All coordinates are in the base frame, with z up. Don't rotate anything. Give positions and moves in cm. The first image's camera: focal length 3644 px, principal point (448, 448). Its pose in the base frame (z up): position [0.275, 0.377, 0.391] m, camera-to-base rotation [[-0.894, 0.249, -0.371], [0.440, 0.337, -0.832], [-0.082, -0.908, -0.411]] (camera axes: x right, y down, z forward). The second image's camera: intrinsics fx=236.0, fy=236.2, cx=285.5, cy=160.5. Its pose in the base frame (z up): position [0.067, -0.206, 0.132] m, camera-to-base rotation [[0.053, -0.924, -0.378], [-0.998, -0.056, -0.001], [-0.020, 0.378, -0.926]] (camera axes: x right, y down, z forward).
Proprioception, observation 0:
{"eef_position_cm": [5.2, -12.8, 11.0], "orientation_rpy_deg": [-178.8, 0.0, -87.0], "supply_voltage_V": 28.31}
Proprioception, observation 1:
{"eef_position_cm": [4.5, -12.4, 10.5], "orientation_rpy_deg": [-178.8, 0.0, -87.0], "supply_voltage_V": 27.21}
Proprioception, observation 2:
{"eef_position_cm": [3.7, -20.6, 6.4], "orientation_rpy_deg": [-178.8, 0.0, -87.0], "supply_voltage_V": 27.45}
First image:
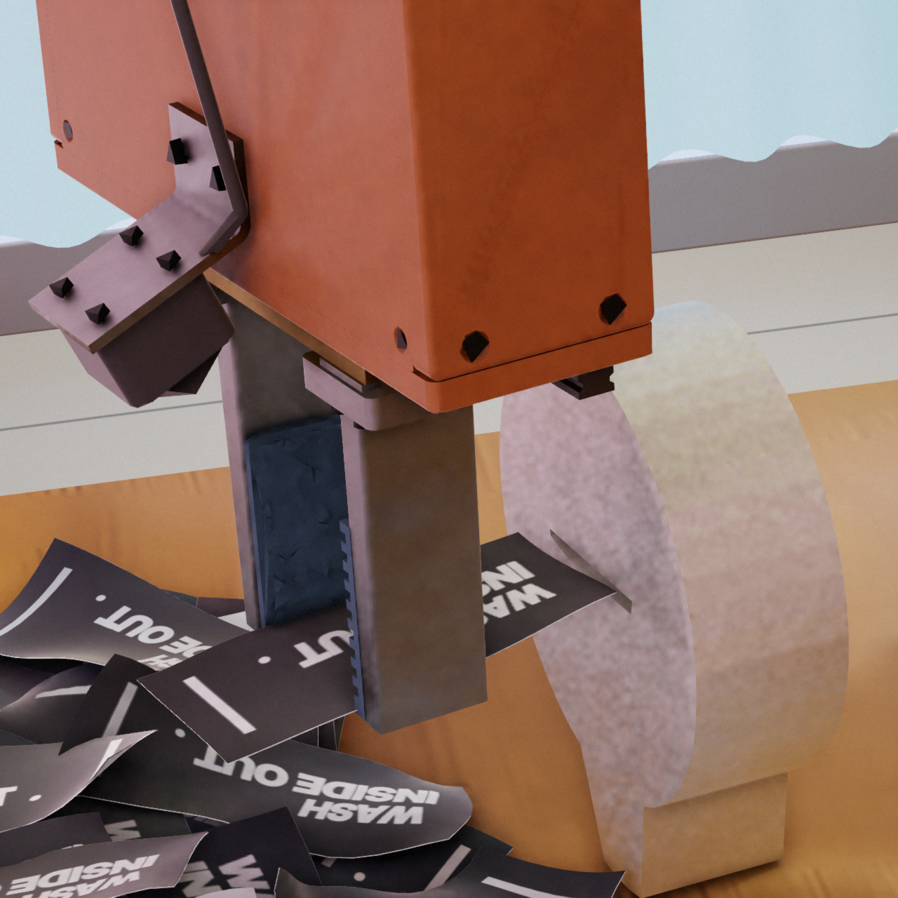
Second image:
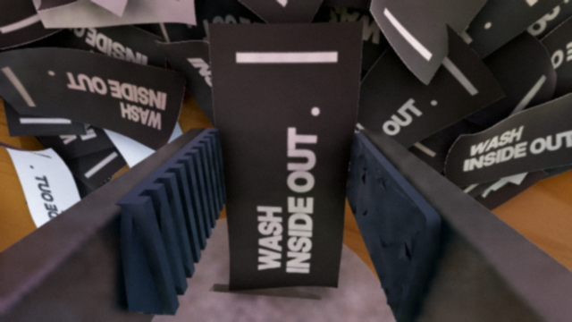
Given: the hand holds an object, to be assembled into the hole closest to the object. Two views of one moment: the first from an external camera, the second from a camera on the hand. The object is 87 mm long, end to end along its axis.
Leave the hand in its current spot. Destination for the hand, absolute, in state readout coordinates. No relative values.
[3.7, -20.6, 6.4]
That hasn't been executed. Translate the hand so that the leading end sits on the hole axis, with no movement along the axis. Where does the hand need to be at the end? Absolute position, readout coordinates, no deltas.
[3.8, -20.0, 6.4]
